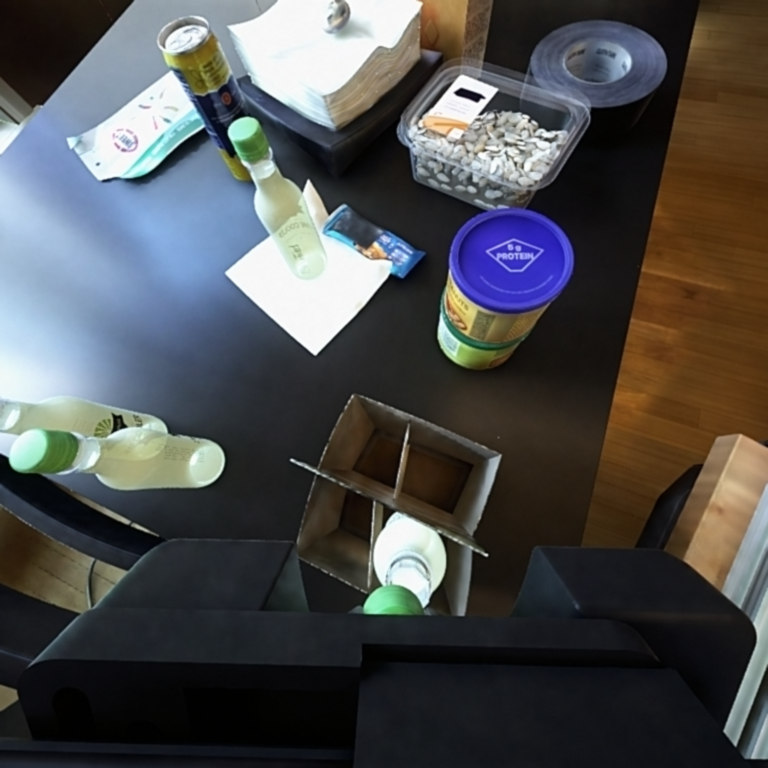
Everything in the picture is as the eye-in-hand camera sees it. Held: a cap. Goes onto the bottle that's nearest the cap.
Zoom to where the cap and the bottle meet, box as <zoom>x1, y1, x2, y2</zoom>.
<zoom>320, 530, 460, 670</zoom>
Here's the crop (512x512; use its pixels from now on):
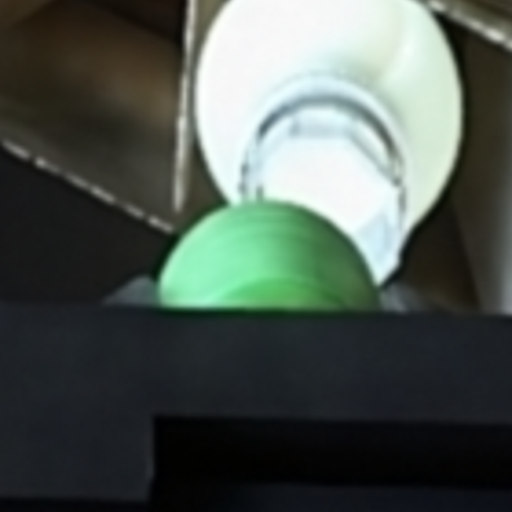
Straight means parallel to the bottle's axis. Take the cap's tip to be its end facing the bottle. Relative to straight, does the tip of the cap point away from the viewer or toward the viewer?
toward
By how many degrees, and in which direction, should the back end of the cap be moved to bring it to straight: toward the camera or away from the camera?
6.4°, toward the camera
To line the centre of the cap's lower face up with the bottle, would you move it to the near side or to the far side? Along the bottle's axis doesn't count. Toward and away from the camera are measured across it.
near side
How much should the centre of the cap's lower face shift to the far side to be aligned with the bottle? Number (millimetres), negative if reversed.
-6
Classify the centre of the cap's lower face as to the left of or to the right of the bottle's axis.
left
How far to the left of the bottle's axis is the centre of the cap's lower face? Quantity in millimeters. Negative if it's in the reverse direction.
+5
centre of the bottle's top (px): x=320, y=223
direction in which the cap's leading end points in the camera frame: [-0.01, 0.16, 0.99]
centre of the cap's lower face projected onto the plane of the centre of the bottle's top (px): x=276, y=266
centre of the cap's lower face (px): x=268, y=323
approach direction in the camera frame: [0.09, 0.28, 0.95]
